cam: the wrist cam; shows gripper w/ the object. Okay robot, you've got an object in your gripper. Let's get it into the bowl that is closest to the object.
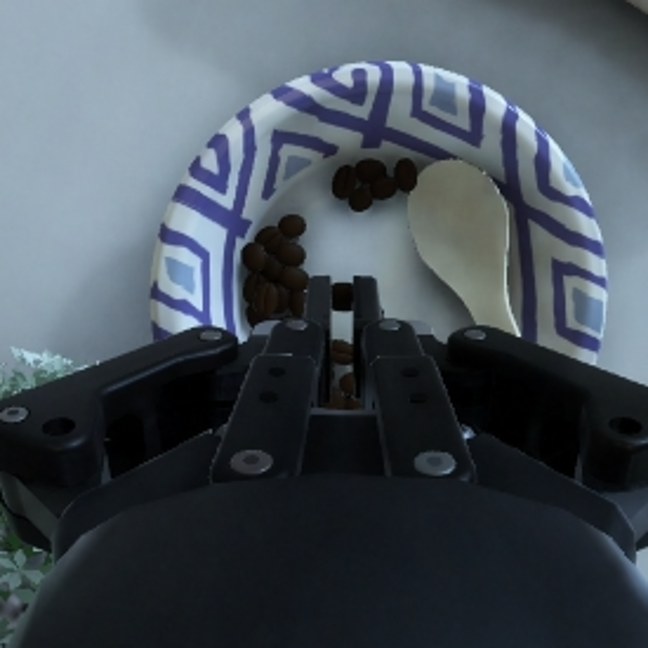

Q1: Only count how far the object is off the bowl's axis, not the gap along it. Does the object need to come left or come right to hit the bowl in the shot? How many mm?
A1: Right, 18 mm
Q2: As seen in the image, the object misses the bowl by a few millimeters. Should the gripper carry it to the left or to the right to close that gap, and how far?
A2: To the right, 18 mm
